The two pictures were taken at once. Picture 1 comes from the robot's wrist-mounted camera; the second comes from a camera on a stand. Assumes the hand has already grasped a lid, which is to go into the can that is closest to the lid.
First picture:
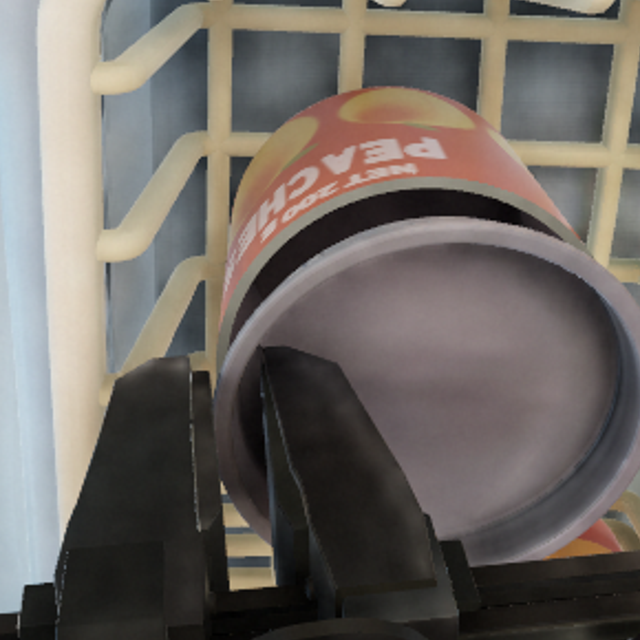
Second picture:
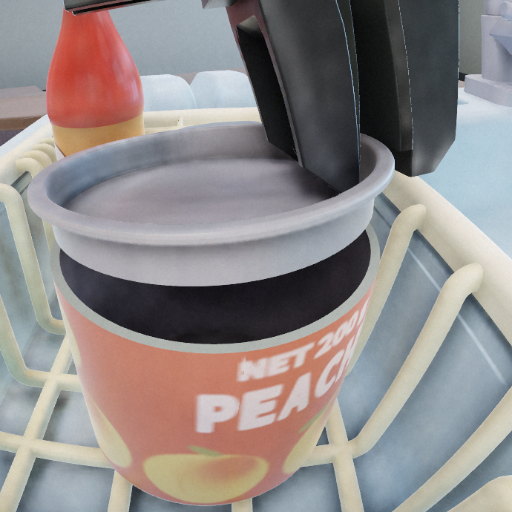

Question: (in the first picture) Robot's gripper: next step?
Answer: Tilt the lid's rear end 6° toward the camera, pivoting on its leading end. Then push it straight in.
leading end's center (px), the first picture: (428, 390)
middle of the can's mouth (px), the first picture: (418, 367)
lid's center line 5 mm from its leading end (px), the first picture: (434, 410)
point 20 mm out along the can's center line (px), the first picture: (438, 438)
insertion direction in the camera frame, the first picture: [-0.03, -0.38, 0.93]
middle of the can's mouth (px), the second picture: (215, 233)
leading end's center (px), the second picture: (212, 202)
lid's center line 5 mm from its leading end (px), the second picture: (210, 176)
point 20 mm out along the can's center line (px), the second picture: (212, 134)
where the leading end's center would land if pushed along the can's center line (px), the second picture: (212, 233)
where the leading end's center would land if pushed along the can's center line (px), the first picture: (421, 367)
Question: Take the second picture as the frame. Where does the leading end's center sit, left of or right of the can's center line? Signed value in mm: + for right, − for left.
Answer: 0
